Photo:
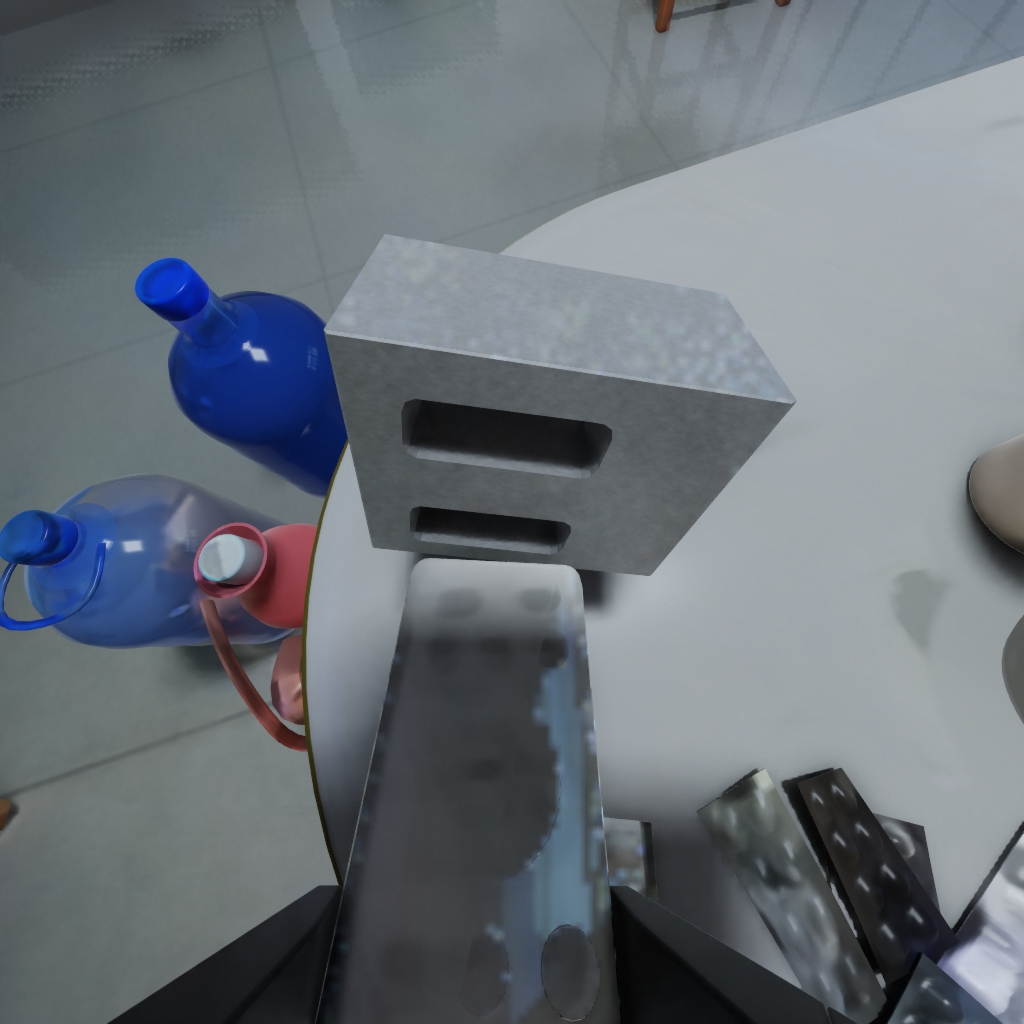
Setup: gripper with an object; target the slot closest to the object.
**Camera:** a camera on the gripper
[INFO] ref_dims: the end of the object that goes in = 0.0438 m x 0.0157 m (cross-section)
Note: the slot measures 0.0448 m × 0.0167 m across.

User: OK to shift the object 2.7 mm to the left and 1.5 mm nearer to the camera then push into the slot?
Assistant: Not yet. Roll the object 6° clockwise, as seen from its rear end. Then make that move, and guide it straight in.
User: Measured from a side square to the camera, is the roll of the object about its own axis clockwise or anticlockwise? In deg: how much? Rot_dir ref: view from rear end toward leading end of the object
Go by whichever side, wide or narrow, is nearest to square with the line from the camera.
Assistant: Anticlockwise, 1°
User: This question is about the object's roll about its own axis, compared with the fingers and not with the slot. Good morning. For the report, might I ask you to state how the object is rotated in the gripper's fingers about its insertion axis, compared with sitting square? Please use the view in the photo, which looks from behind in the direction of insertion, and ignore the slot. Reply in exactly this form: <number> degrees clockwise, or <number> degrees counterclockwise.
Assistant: 5 degrees counterclockwise
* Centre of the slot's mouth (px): (489, 531)
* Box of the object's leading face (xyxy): [417, 553, 576, 588]
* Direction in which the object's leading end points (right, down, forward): [0.03, -0.77, 0.64]
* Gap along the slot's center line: 11.9 mm
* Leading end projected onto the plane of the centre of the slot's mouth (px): (499, 535)
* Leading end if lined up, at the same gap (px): (486, 568)
